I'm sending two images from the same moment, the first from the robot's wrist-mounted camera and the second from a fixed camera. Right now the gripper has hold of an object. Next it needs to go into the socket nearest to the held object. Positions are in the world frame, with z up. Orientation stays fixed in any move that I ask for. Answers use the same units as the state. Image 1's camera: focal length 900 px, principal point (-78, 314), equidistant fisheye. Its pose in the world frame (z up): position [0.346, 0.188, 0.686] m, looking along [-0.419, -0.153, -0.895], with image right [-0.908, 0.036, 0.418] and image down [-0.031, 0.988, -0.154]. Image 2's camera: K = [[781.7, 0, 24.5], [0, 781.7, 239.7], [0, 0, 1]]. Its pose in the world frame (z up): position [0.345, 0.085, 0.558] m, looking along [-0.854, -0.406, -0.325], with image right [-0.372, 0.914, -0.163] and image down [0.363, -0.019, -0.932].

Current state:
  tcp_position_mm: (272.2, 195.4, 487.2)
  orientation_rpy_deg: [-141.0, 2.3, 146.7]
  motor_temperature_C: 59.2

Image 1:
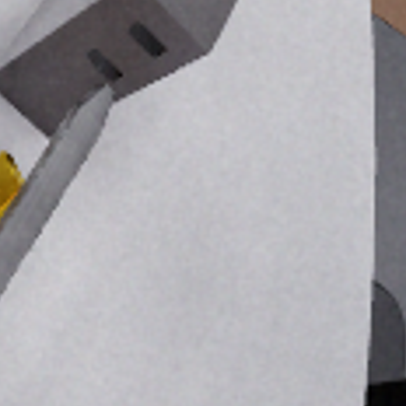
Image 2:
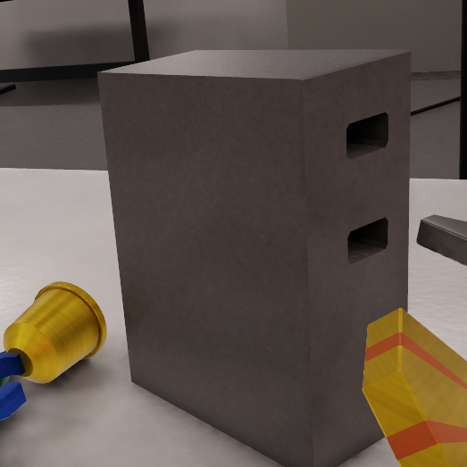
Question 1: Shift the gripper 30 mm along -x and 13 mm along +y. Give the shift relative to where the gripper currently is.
(-30.0, 13.0, 0.0)
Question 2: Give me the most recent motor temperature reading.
59.2 C
